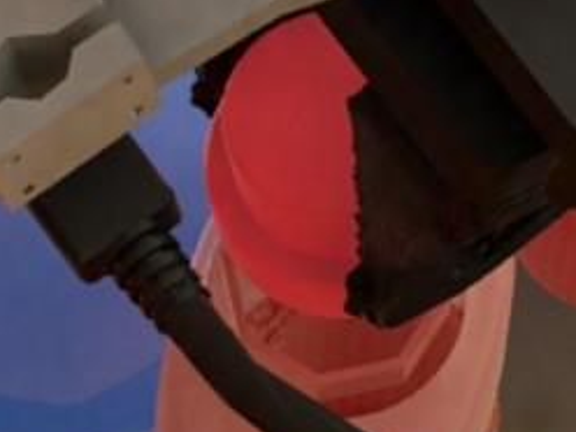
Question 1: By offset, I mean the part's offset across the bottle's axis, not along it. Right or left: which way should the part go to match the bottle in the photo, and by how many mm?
Left, 1.7 mm

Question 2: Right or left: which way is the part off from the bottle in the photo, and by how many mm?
Right, 1.7 mm

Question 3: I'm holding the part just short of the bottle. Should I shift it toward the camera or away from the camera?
I should shift it toward the camera.

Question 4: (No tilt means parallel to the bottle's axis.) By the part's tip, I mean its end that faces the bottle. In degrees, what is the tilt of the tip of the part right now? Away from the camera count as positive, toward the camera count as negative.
-2°

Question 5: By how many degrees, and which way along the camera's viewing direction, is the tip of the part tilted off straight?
2° toward the camera

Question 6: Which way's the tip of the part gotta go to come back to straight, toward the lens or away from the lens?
Away

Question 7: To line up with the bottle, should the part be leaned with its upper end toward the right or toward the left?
Its upper end should be leaned toward the right.
